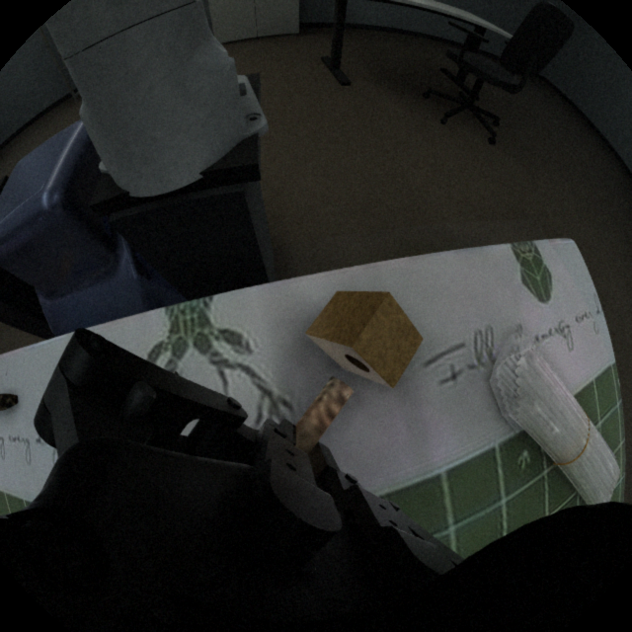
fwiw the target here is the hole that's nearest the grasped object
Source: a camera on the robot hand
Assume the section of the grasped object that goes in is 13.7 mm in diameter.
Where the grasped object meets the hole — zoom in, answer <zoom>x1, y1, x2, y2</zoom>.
<zoom>250, 320, 380, 450</zoom>
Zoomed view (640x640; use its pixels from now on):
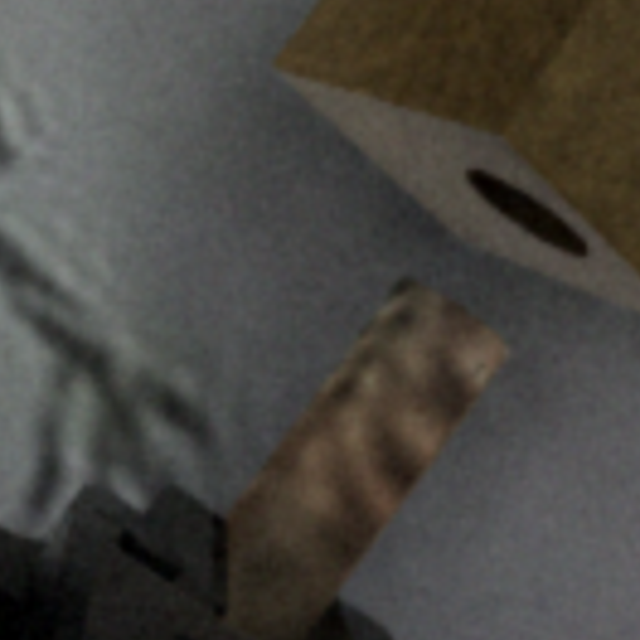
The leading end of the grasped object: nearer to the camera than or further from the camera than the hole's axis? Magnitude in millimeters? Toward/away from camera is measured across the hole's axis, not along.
Can't tell exactly from this view: somewhere between 1 mm further and 12 mm further. I'd look again from closer, or from another side.
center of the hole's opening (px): (527, 213)
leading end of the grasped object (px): (456, 312)
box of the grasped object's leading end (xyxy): [401, 272, 512, 350]
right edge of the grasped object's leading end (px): (512, 350)
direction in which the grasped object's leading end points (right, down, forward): [0.59, -0.77, 0.27]
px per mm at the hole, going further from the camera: 2.1
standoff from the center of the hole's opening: 12 mm
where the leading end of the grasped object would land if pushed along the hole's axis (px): (522, 217)
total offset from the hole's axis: 3 mm
